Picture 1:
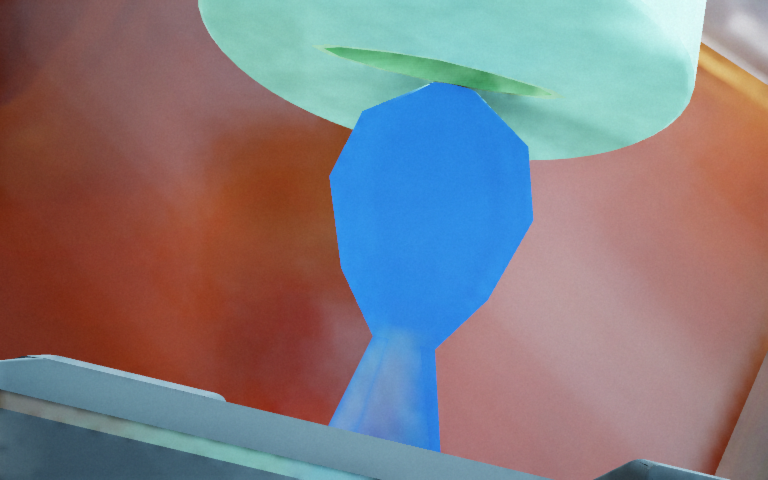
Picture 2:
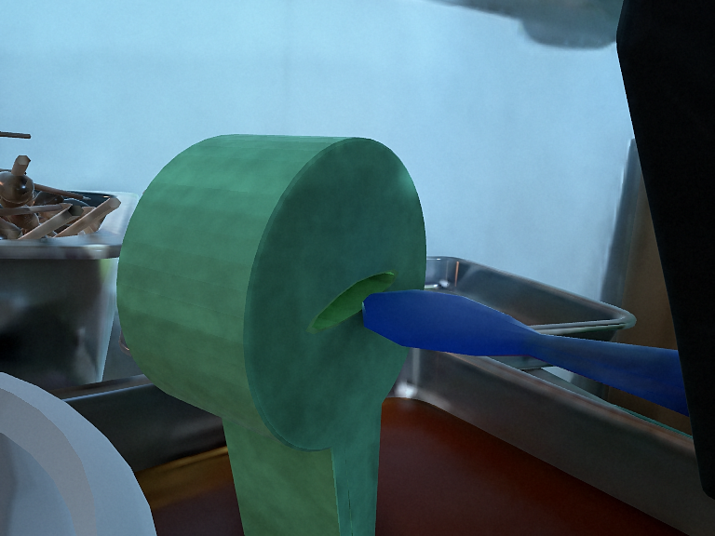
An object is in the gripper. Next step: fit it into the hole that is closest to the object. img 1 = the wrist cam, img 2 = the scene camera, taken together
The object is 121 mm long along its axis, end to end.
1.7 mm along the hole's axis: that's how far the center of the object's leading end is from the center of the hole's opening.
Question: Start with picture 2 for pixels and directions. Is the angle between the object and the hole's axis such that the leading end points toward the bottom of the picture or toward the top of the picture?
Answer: Up
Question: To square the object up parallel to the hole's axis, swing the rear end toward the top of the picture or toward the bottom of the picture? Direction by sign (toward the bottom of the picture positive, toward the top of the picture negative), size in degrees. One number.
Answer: -2.1
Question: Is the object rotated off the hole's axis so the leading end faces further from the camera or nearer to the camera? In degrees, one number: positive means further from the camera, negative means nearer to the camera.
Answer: -0.7
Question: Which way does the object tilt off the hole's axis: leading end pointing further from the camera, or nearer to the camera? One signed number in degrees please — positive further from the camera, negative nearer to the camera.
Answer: -0.7
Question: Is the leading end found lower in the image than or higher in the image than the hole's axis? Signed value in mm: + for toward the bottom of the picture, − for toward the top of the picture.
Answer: 0.1
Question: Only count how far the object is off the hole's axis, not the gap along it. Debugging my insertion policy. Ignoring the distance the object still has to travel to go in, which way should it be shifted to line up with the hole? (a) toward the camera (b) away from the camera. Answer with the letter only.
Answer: a
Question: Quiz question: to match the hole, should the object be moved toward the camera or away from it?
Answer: Toward it
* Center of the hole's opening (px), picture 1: x=437, y=71
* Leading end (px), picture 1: x=454, y=88
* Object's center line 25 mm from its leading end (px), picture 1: x=423, y=232
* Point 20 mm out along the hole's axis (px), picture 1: x=413, y=184
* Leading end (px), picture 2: x=370, y=300
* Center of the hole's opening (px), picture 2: x=357, y=297
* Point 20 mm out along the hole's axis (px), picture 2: x=427, y=312
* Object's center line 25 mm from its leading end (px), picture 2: x=458, y=323
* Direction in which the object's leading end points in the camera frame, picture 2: [-0.83, -0.19, 0.52]
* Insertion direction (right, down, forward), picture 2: [-0.83, -0.15, 0.53]
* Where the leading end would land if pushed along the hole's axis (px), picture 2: x=364, y=298
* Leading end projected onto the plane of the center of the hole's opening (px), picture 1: x=456, y=79
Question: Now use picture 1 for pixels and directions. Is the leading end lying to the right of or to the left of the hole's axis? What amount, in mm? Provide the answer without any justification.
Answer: 3.2 mm right
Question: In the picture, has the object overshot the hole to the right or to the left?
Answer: It has overshot to the right.
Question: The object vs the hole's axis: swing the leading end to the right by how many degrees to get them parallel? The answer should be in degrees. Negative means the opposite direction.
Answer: -0.4
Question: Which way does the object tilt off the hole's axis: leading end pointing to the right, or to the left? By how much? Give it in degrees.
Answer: 0.4 degrees right
